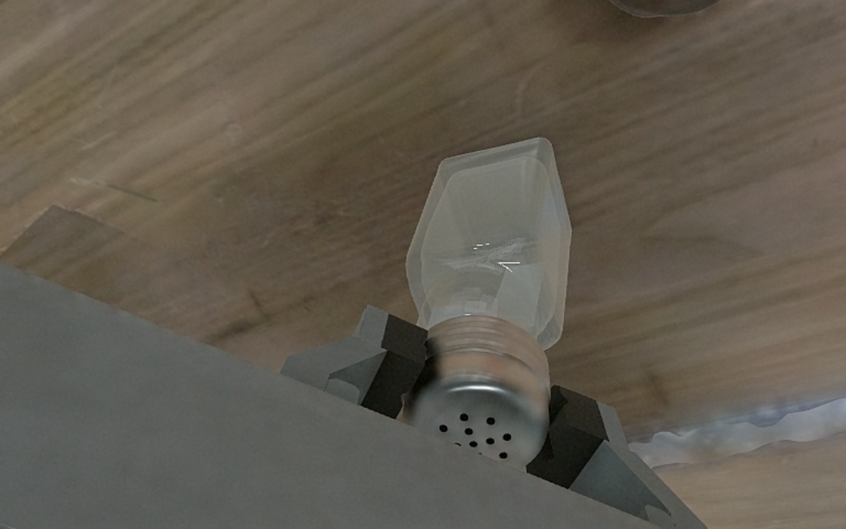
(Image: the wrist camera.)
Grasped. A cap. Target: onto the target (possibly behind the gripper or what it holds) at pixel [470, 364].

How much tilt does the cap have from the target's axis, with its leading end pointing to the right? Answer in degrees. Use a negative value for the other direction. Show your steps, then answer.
Leading end at (478, 371)
20 mm back along its center line: (474, 435)
If it were straight, that would be at (465, 433)
The difference has a component of 8.5 px to the right
At about 4.84 px/mm, that's 8.5 / 4.84 = 1.8 mm
Its back end leans asin(1.8 / 20) = 5° that way, so its leading end points to the left
Final answer: -5
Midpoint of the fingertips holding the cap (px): (476, 376)
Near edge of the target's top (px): (480, 313)
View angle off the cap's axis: 41°
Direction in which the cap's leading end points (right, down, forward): [0.11, -0.52, 0.85]
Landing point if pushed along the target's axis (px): (479, 366)
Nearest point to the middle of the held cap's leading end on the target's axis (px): (468, 369)
